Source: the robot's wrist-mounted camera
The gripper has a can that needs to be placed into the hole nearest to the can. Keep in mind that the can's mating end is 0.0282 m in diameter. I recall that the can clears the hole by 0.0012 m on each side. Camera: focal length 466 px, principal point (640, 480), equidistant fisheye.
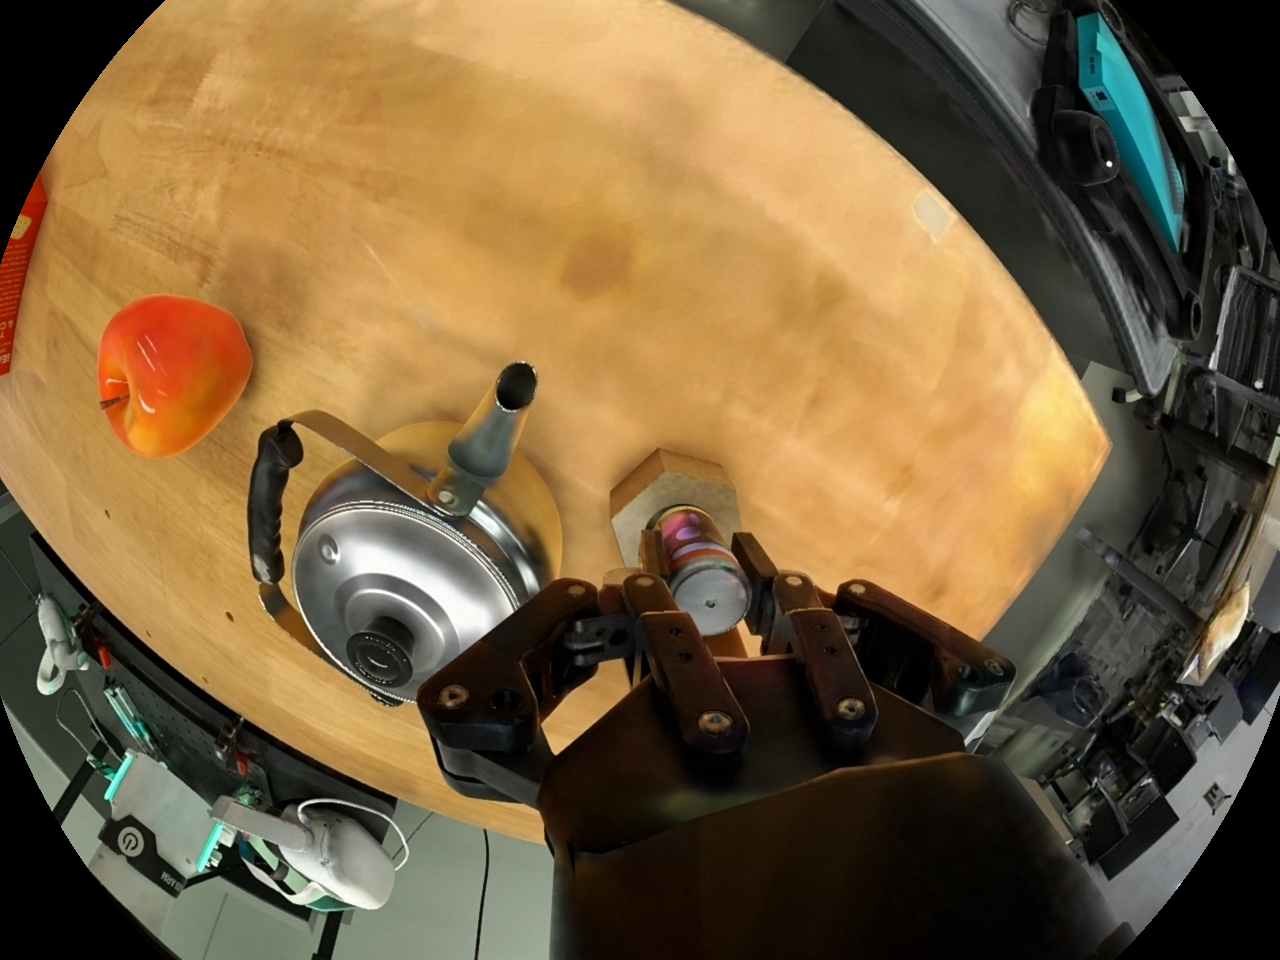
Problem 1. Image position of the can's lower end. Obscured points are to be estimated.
(684, 535)
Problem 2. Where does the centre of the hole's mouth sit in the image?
(680, 535)
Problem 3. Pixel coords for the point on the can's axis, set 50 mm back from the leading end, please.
(701, 595)
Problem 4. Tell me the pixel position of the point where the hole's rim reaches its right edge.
(715, 525)
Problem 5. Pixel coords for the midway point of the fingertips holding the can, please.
(694, 555)
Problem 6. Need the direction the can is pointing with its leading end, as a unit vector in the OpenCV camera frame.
[-0.03, -0.28, 0.96]
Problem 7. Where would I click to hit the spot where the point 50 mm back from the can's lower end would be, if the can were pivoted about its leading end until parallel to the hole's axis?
(705, 609)
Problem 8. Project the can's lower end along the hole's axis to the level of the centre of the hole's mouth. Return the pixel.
(683, 533)
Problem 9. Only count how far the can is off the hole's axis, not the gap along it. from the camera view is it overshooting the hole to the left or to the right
to the right
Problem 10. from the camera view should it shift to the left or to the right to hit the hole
to the left
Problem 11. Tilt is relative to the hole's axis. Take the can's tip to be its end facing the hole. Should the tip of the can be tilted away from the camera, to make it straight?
No
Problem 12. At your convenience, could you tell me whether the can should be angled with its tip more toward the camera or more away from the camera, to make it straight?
Toward
